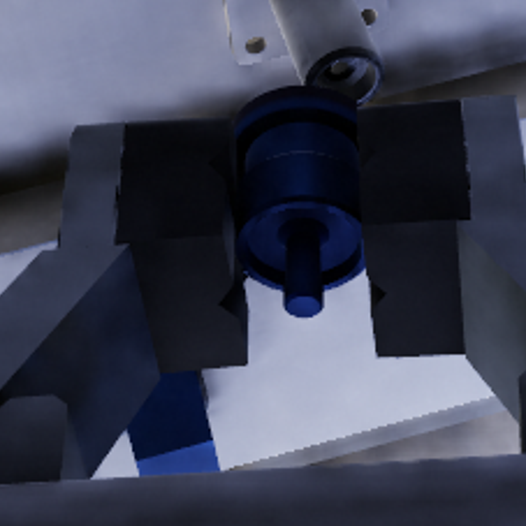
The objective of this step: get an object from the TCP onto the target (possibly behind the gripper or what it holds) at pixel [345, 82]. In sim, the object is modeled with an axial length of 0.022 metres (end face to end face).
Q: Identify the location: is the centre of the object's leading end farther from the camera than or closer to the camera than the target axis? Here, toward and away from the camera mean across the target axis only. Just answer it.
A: Closer
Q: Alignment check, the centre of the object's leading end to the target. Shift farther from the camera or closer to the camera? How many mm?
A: Farther, 1.9 mm
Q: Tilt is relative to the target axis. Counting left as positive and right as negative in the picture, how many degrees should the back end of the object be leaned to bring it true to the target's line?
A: -14°
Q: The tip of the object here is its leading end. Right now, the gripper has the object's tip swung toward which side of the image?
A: Right
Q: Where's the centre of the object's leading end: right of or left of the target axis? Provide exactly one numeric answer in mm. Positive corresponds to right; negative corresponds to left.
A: -5.9
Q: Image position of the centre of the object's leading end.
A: (302, 136)
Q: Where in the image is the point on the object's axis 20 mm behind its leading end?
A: (303, 291)
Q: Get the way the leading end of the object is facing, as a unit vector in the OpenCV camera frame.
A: [0.01, -0.68, 0.73]
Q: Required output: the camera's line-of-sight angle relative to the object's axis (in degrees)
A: 44°
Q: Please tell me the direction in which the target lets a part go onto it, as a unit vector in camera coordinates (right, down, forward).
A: [-0.24, -0.66, 0.71]
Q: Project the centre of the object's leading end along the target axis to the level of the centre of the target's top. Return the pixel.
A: (285, 92)
